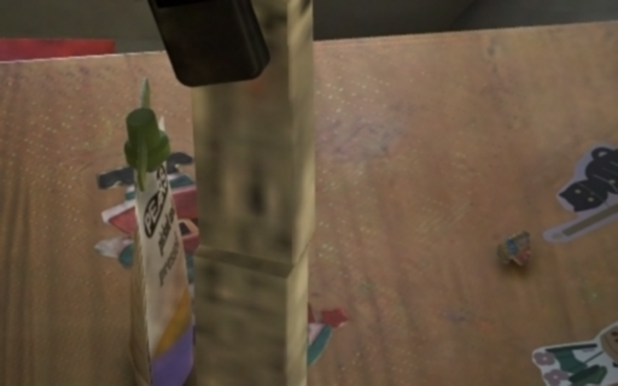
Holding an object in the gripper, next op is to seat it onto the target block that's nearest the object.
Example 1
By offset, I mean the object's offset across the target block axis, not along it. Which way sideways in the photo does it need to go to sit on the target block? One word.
left
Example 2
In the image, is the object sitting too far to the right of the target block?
Yes
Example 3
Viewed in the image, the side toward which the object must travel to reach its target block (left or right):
Left
